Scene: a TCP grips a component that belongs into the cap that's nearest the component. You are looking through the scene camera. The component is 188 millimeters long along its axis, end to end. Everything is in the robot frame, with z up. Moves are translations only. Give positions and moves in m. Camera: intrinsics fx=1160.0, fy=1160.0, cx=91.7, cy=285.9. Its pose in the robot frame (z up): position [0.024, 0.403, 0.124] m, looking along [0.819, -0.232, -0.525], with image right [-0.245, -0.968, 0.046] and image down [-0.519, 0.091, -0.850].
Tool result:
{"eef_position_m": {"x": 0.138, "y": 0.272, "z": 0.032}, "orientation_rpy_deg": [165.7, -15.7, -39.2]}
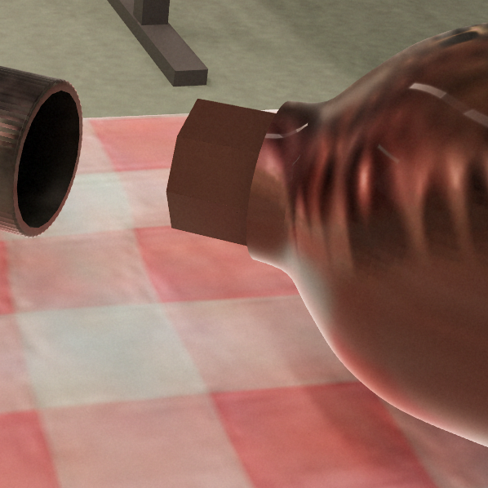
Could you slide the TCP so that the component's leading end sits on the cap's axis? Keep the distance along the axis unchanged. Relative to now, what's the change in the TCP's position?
{"x": -0.001, "y": 0.001, "z": -0.005}

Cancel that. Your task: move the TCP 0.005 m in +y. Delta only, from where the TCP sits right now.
{"x": 0.000, "y": 0.005, "z": 0.000}
